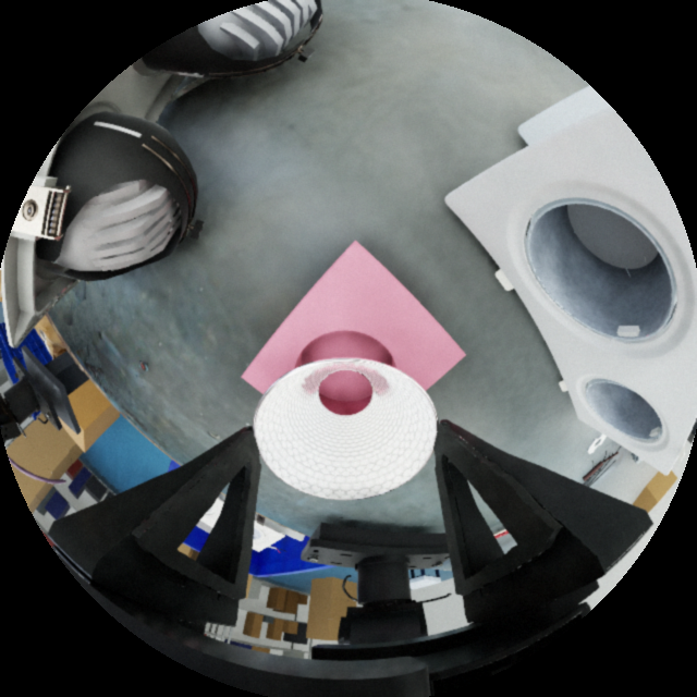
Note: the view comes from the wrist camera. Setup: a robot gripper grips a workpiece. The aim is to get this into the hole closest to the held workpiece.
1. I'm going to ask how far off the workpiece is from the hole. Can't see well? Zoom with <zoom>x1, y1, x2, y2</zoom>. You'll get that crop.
<zoom>220, 260, 440, 480</zoom>
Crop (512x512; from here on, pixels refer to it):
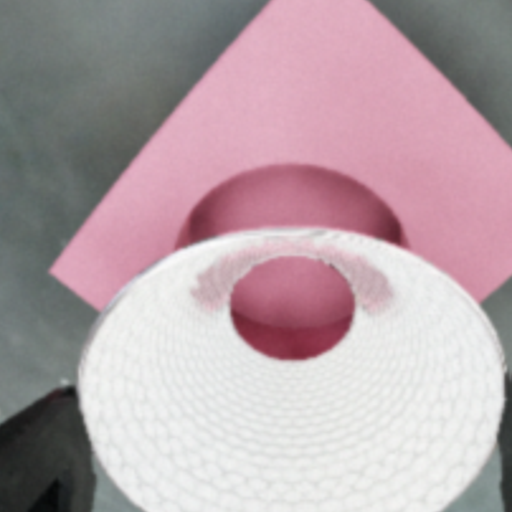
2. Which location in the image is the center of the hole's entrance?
(292, 278)
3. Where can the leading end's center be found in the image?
(292, 309)
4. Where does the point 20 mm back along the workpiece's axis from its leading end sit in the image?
(292, 361)
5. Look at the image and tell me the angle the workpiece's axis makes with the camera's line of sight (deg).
30
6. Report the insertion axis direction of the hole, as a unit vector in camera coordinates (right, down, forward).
[0.02, -0.40, 0.92]
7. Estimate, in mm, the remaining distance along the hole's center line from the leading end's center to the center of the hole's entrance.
2.8 mm
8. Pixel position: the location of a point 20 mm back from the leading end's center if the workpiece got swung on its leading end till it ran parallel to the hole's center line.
(289, 366)
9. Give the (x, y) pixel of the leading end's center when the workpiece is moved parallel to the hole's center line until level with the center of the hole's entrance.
(292, 303)
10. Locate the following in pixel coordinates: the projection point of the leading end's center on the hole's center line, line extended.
(291, 284)
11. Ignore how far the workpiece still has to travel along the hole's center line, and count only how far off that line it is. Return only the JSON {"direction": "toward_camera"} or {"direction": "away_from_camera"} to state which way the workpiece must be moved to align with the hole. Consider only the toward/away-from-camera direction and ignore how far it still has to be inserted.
{"direction": "toward_camera"}
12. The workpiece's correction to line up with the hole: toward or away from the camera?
Toward
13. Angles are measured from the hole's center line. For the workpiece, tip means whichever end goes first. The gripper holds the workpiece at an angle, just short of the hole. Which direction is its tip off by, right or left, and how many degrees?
Left, 2 degrees
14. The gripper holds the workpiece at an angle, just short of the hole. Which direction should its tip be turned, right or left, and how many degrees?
Right, 2 degrees
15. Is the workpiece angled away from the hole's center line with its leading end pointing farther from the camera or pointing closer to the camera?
Farther
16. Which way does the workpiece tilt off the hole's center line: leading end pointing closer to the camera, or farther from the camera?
Farther
